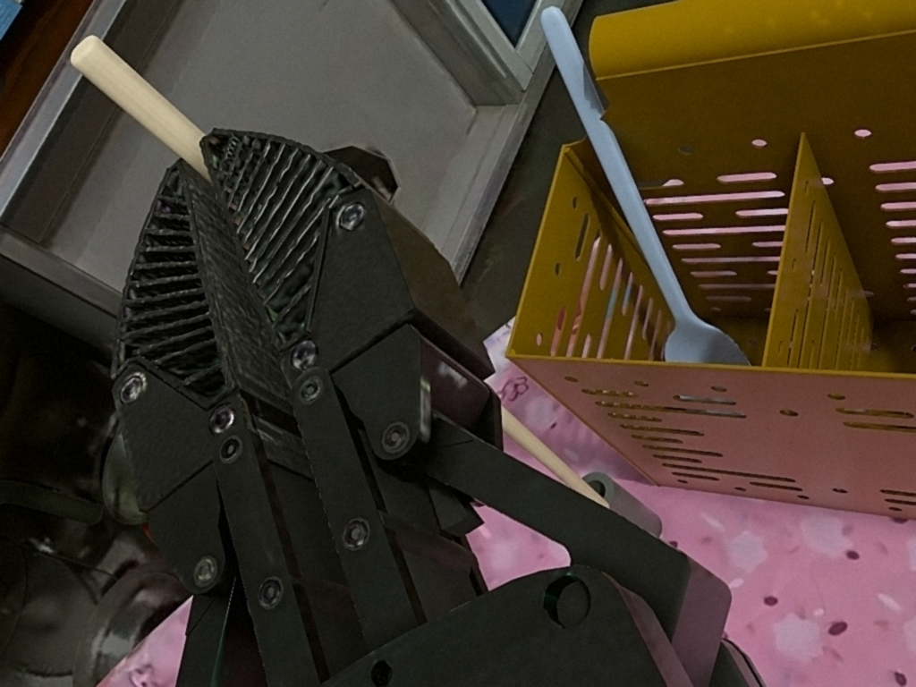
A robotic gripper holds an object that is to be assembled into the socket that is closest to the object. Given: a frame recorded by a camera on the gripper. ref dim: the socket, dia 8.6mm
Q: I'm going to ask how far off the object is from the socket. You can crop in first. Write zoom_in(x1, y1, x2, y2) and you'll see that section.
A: zoom_in(530, 450, 650, 570)
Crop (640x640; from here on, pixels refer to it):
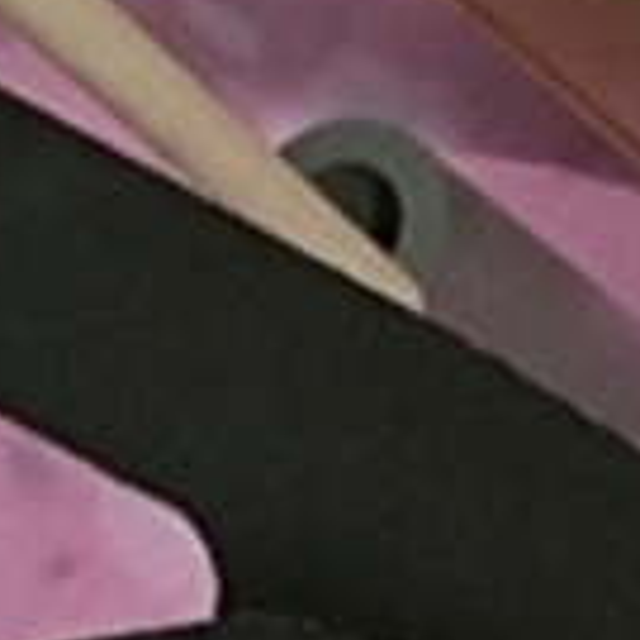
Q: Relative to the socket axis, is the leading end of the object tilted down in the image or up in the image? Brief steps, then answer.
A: Leading end at [399, 313]
30 mm back along its center line: [190, 128]
If it were straight, that would be at [210, 179]
The difference has a component of 55.6 px up in the image
At about 15.41 px/mm, that's 55.6 / 15.41 = 3.6 mm
Its tail end leans asin(3.6 / 30) = 7° that way, so its leading end points down in the image
Answer: Down
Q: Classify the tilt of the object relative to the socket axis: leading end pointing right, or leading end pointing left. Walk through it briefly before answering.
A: Leading end at [399, 313]
30 mm back along its center line: [190, 128]
If it were straight, that would be at [210, 179]
The difference has a component of 18.8 px left
At about 14.97 px/mm, that's 18.8 / 14.97 = 1.3 mm
Its tail end leans asin(1.3 / 30) = 2° that way, so its leading end points right
Answer: Right
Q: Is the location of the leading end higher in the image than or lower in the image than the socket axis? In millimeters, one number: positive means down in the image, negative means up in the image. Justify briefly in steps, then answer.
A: Leading end at [399, 313], socket at [342, 223]
Gap along the axis ≈ 0.5 mm
Pushed straight in, it lands at [401, 315]
Its miss has a component of 101.5 px down in the image
Scale that way ≈ 14.42 px/mm
Offset = 101.5 / 14.42 = 7.0 mm
Answer: 7.0
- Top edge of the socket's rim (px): [337, 162]
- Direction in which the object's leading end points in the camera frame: [0.55, 0.51, 0.67]
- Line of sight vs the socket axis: 29°
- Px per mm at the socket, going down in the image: 14.2
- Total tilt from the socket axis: 7°
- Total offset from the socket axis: 7.9 mm
